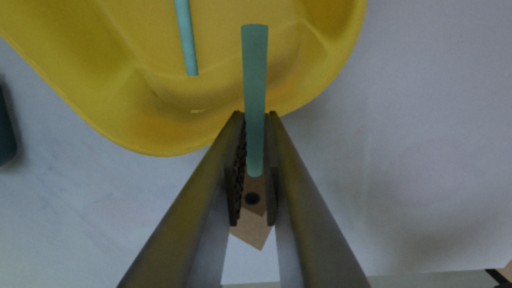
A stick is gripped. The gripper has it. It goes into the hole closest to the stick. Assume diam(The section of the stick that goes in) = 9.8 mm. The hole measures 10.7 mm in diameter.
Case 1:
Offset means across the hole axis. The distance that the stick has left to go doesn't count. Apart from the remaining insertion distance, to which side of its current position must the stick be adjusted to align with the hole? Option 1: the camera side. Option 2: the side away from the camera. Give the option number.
2

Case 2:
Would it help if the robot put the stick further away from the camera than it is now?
Yes

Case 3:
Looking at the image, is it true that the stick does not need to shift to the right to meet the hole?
Yes

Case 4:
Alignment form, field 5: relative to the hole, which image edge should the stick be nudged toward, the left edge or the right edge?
Left edge

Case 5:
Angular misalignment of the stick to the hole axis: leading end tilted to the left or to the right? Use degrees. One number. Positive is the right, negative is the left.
1

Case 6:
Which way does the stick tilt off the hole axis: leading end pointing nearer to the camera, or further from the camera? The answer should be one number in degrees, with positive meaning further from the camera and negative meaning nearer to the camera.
2

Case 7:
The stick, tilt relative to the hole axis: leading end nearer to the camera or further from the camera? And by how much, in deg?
Further, 2°
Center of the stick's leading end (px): (254, 172)
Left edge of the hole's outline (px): (244, 198)
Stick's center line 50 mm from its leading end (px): (254, 87)
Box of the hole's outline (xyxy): [245, 193, 259, 204]
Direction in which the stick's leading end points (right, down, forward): [0.00, 0.87, 0.49]
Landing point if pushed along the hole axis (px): (254, 208)
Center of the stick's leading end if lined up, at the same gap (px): (252, 163)
